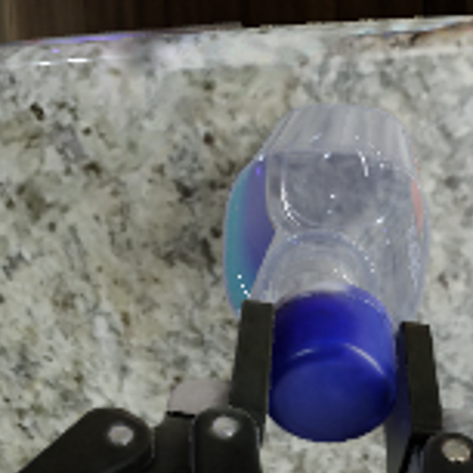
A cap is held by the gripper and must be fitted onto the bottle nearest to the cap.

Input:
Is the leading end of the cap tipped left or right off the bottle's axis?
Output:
left
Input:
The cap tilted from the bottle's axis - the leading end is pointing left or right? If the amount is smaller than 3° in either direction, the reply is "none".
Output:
left
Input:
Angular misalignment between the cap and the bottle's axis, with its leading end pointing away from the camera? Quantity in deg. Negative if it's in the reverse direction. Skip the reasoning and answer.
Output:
-14.8
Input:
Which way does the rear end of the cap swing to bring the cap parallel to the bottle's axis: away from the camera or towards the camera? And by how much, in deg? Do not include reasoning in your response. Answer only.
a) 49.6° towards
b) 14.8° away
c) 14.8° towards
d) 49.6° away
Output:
c
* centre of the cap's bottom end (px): (328,334)
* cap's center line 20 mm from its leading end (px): (328,390)
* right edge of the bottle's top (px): (364,321)
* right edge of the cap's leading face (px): (393,341)
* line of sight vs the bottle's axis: 21.2°
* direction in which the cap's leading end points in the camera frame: [0.00, -0.42, 0.91]
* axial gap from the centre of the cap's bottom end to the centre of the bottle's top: 13 mm
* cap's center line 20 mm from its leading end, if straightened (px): (323,369)
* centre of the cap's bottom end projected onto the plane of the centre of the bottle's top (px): (331,315)
